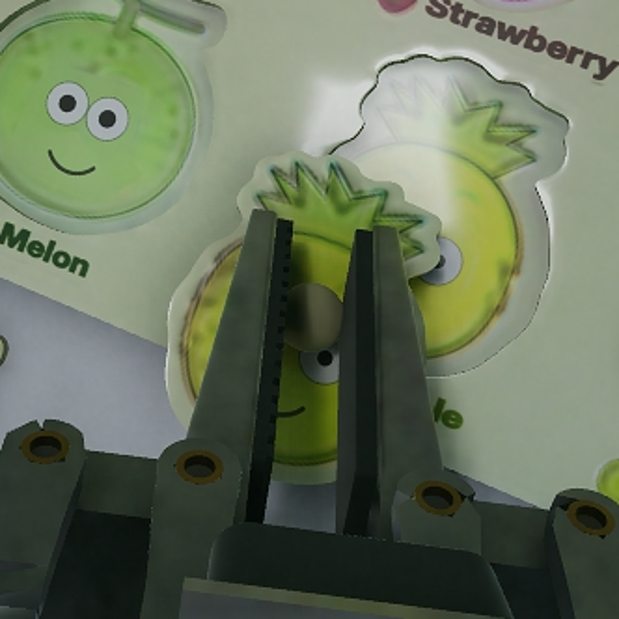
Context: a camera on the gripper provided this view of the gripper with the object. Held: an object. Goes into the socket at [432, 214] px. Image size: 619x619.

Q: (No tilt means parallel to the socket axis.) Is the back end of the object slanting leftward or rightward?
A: It slants rightward.

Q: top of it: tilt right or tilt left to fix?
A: left

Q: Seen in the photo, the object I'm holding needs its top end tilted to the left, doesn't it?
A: Yes

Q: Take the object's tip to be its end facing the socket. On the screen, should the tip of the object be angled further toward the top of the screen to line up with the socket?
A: Yes

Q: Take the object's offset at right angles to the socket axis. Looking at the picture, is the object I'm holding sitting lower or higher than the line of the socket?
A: lower

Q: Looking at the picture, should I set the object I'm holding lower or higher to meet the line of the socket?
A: higher

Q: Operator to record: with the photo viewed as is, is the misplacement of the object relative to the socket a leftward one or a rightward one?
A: Leftward

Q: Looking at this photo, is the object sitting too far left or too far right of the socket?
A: It's sitting too far left.
